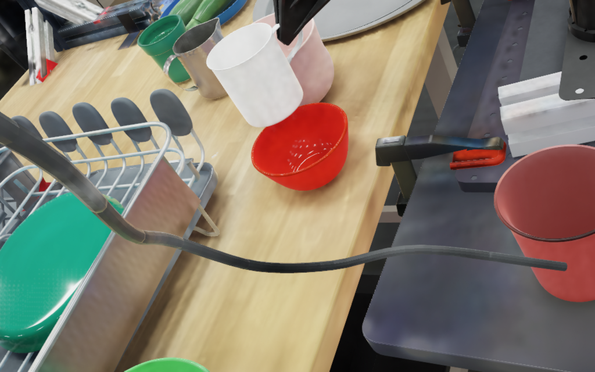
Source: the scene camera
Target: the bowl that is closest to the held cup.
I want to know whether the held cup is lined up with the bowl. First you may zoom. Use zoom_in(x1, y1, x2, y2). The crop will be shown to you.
zoom_in(200, 30, 390, 220)
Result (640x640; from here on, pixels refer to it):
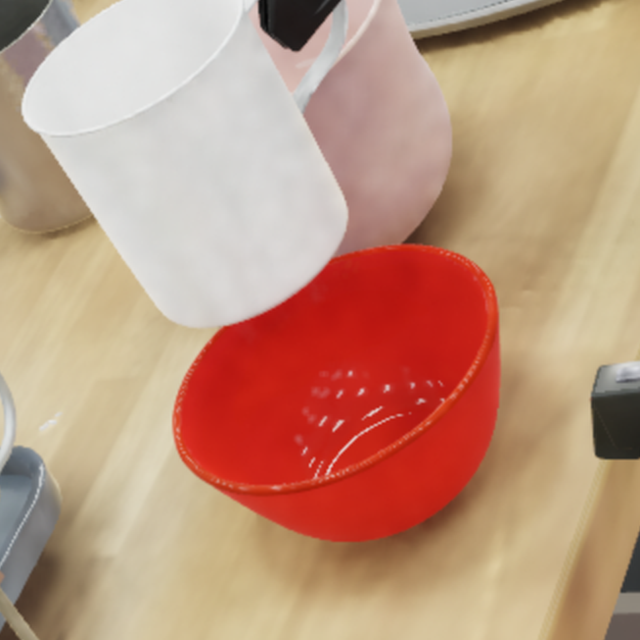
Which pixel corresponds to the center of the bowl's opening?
(332, 362)
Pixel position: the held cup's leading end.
(254, 259)
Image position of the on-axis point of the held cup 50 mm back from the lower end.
(179, 134)
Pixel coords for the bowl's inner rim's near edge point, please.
(384, 451)
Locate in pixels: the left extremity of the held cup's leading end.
(165, 313)
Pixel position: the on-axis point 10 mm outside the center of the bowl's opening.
(318, 339)
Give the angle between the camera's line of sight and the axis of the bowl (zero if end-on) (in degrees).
55.5 degrees
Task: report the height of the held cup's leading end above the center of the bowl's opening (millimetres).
27 mm
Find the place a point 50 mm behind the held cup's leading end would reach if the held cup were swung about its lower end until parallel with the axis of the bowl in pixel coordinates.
(181, 134)
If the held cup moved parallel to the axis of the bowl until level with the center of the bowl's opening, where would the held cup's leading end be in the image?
(292, 322)
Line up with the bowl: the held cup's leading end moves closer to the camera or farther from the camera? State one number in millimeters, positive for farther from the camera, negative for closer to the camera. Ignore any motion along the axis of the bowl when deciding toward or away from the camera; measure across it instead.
-31
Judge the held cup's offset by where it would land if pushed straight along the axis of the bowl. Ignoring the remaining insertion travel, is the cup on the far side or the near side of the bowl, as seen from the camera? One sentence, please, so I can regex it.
It is on the far side.
